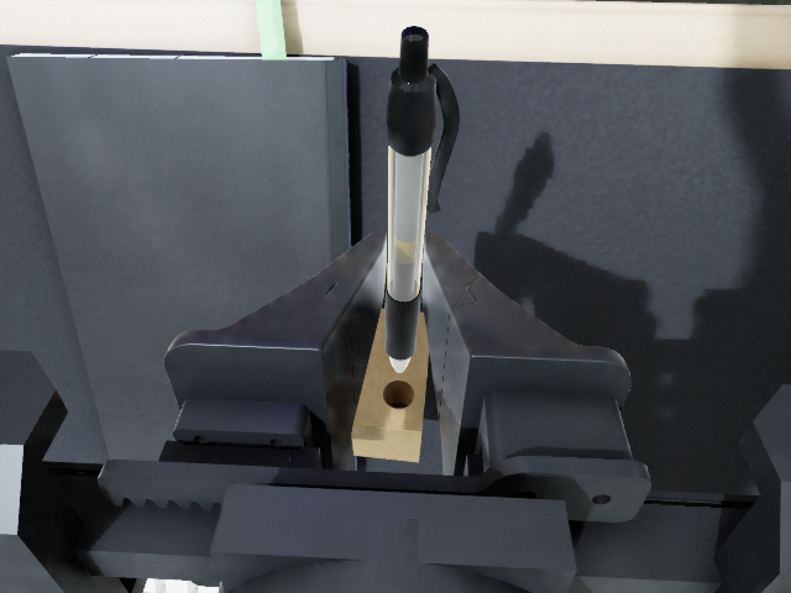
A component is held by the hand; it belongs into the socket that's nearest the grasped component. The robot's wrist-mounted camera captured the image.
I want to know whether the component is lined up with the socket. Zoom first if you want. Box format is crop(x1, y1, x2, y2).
crop(350, 320, 480, 450)
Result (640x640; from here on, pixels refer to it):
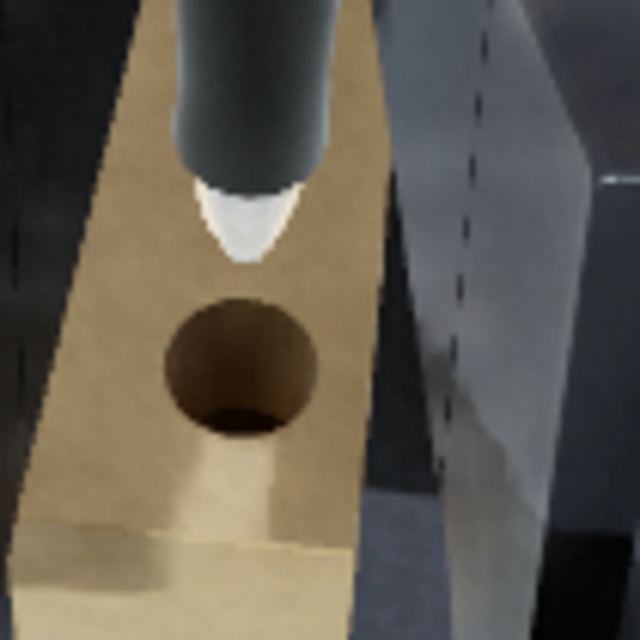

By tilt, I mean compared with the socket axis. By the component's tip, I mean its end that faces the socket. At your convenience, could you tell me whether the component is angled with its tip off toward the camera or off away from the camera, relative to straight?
Away

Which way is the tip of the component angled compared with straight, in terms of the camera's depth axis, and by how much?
Away from the camera, 2.8°
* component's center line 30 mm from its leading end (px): (254, 46)
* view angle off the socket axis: 27.0 degrees
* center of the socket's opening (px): (241, 367)
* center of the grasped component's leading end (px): (245, 240)
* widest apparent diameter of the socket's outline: 155 px
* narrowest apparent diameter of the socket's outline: 139 px
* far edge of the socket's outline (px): (243, 298)
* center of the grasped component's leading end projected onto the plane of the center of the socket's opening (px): (241, 366)
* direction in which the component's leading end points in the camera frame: [-0.02, 0.55, 0.84]
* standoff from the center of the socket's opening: 21.2 mm
